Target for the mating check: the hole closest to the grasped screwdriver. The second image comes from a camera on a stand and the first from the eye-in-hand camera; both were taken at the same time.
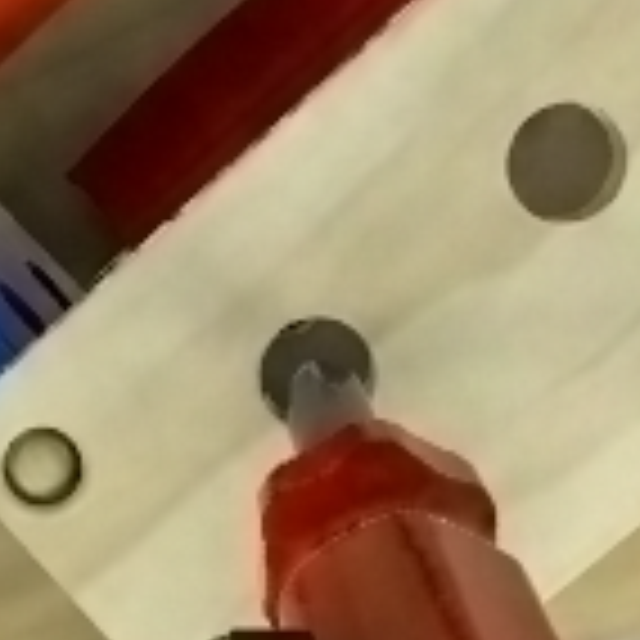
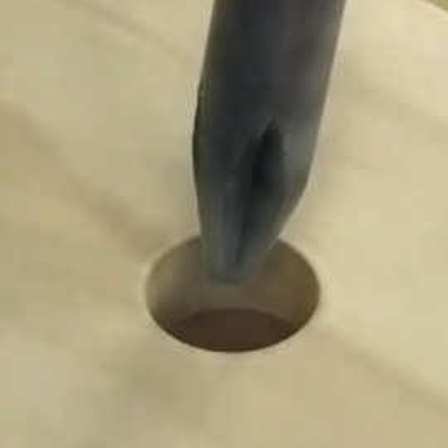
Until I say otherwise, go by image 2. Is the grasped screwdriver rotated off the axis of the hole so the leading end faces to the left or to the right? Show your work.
Leading end at (228, 273)
20 mm back along its center line: (264, 82)
If it were straight, that would be at (227, 92)
The difference has a component of 36.6 px to the right
At about 12.53 px/mm, that's 36.6 / 12.53 = 2.9 mm
Its rear end leans asin(2.9 / 20) = 8° that way, so its leading end points to the left
So: Left
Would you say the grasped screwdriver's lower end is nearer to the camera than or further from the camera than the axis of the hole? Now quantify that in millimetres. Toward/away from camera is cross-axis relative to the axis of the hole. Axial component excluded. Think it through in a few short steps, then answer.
Leading end at (228, 273), hole at (232, 289)
Gap along the axis ≈ 2.4 mm
Pushed straight in, it lands at (228, 294)
Its miss has a component of 4.5 px nearer to the camera
Scale that way ≈ 8.14 px/mm
Offset = 4.5 / 8.14 = 0.6 mm
So: 0.6 mm nearer
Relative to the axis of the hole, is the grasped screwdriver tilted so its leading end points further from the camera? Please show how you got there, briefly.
Leading end at (228, 273)
20 mm back along its center line: (264, 82)
If it were straight, that would be at (227, 92)
The difference has a component of 12.9 px further from the camera
At about 8.01 px/mm, that's 12.9 / 8.01 = 1.6 mm
Its rear end leans asin(1.6 / 20) = 5° that way, so its leading end points nearer to the camera
So: No
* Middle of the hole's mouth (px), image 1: (317, 375)
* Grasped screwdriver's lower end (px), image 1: (315, 375)
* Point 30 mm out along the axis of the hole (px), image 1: (332, 416)
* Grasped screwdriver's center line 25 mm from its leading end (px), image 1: (337, 441)
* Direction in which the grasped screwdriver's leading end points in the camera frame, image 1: [-0.01, -0.39, 0.92]
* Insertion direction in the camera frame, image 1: [0.05, -0.24, 0.97]
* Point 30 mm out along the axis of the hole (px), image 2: (231, 13)
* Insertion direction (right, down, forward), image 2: [-0.08, 0.73, 0.68]
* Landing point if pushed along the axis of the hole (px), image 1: (314, 372)
